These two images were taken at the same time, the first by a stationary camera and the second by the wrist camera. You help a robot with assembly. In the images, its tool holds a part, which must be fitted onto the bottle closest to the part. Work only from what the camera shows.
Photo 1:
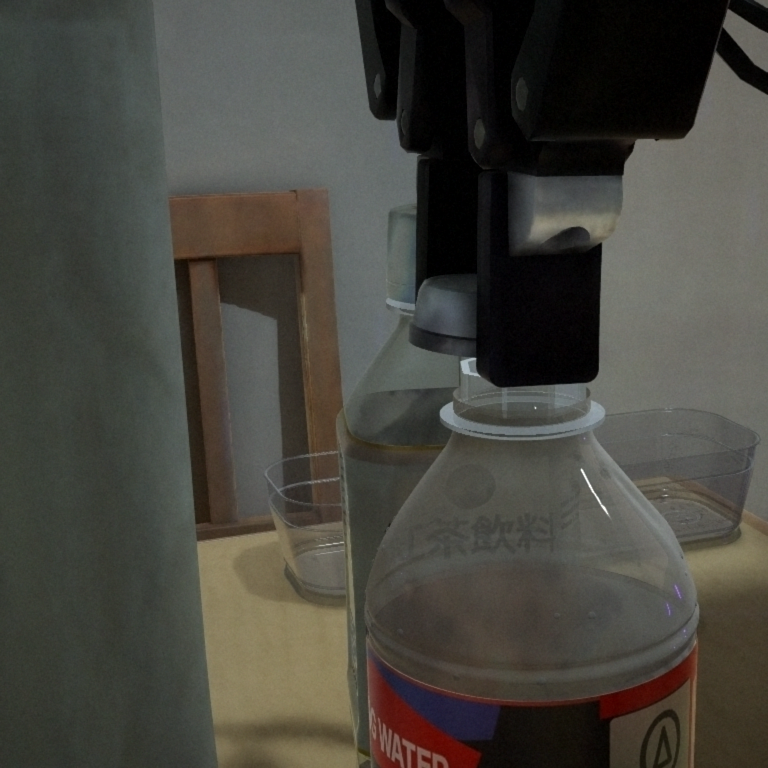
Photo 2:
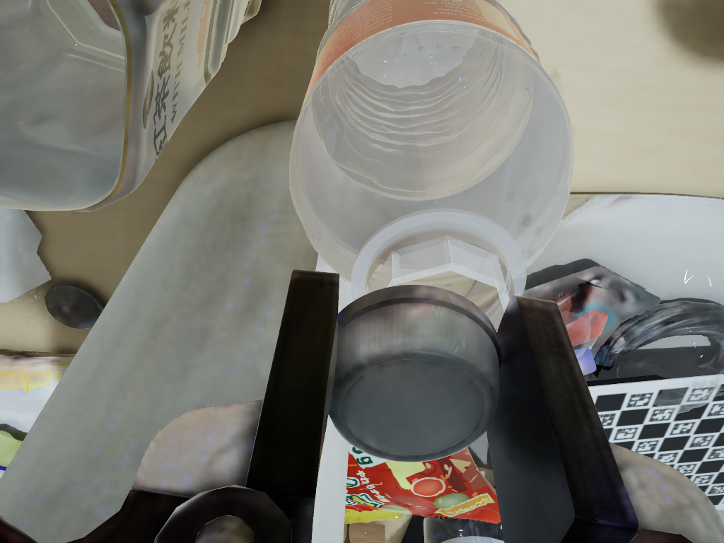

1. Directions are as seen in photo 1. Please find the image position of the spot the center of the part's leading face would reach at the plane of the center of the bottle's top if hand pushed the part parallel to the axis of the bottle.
(486, 362)
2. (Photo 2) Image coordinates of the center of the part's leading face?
(409, 357)
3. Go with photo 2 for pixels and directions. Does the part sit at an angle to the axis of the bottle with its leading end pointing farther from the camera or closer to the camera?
farther
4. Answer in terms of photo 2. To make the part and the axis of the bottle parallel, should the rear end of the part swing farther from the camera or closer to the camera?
farther
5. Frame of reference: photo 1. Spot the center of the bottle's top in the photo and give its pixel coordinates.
(522, 365)
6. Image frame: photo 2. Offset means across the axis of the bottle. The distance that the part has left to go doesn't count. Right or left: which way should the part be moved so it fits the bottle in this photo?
right
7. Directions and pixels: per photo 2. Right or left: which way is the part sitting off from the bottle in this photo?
left
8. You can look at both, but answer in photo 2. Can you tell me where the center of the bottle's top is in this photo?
(441, 321)
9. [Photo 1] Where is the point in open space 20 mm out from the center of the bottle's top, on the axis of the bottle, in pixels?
(521, 260)
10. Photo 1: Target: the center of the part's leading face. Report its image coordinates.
(486, 343)
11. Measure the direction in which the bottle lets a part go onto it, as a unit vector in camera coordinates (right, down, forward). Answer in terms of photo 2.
[0.03, -0.63, 0.77]
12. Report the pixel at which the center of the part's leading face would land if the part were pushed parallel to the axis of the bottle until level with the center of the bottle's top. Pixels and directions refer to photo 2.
(408, 340)
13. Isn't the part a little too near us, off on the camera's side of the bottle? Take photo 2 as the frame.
No
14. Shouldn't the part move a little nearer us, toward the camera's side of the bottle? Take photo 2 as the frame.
Yes
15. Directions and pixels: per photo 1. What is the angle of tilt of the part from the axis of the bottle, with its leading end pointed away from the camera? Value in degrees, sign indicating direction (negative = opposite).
-2
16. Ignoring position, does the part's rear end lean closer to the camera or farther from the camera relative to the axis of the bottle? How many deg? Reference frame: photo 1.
farther, 2°
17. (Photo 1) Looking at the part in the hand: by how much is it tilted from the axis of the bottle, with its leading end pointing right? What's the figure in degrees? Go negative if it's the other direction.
-4
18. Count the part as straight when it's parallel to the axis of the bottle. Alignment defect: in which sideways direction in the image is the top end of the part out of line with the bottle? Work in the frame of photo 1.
Right
